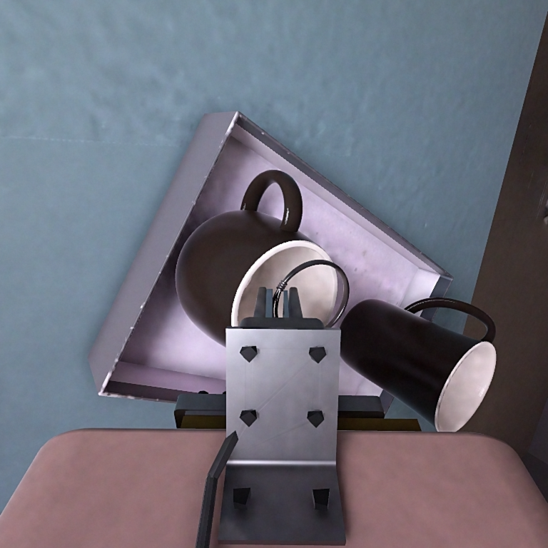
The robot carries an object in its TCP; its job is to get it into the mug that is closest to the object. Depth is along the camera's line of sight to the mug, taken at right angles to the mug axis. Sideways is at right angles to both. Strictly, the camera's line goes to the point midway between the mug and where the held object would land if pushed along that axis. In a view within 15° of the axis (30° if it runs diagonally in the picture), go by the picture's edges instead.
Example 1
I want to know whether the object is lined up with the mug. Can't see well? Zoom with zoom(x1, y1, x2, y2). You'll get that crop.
zoom(190, 180, 410, 400)
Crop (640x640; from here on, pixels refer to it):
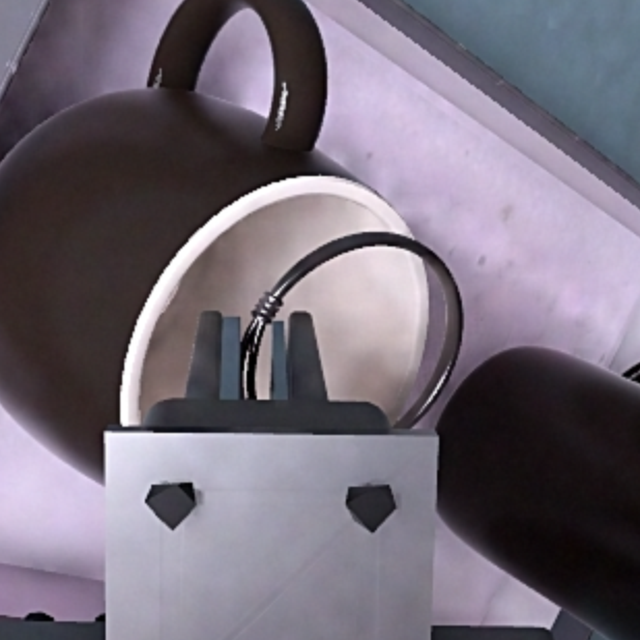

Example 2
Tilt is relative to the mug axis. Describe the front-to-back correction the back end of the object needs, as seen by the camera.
Leaning away from the camera

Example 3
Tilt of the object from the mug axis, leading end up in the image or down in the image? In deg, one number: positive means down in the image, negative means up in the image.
-7

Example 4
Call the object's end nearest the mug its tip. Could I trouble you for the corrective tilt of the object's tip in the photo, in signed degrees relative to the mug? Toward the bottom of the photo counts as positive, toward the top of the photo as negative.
+7°

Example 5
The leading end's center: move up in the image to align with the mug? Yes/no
No

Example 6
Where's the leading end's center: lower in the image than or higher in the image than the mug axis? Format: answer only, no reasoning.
Higher

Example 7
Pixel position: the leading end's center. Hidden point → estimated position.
(345, 350)

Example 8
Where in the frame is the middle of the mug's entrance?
(291, 363)

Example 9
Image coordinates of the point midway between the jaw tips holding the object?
(254, 365)

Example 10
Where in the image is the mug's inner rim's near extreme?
(170, 296)

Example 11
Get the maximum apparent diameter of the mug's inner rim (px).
351 px

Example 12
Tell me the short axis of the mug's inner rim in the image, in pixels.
248 px

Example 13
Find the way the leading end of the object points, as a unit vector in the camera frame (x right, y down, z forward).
[-0.45, -0.37, 0.82]

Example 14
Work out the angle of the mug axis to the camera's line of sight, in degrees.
45°

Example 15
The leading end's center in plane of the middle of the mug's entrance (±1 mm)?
No

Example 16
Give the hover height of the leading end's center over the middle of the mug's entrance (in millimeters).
10.4 mm

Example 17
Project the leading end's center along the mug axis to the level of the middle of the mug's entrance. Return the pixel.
(309, 330)

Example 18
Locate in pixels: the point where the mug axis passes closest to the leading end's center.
(326, 384)
